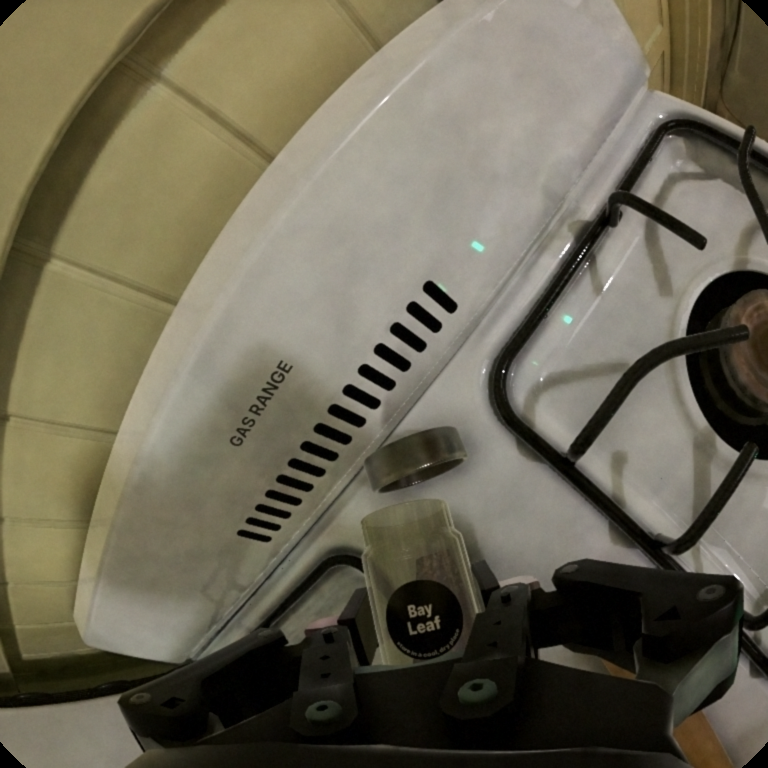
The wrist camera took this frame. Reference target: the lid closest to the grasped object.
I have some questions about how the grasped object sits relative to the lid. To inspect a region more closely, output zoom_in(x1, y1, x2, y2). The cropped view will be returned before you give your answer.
zoom_in(220, 400, 500, 680)
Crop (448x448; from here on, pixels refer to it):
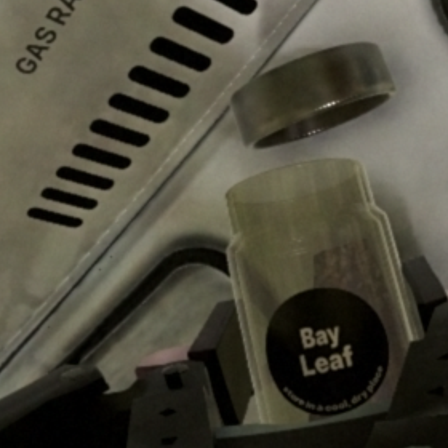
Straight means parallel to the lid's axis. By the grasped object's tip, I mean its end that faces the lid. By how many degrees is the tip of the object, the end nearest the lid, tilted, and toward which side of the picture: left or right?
6° to the right
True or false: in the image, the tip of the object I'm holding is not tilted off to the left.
True
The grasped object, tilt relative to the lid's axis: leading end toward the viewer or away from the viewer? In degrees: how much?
12° away
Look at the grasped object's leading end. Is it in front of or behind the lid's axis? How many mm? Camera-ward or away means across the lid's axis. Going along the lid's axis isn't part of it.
Unclear from this view: probably between 7 mm in front and 8 mm behind. I'd look again from closer, or from another side.
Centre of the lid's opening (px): (322, 122)
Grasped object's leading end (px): (294, 183)
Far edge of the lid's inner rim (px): (322, 131)
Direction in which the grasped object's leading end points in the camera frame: [-0.20, -0.79, 0.58]
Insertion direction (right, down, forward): [-0.33, -0.86, 0.39]
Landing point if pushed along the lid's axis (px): (278, 140)
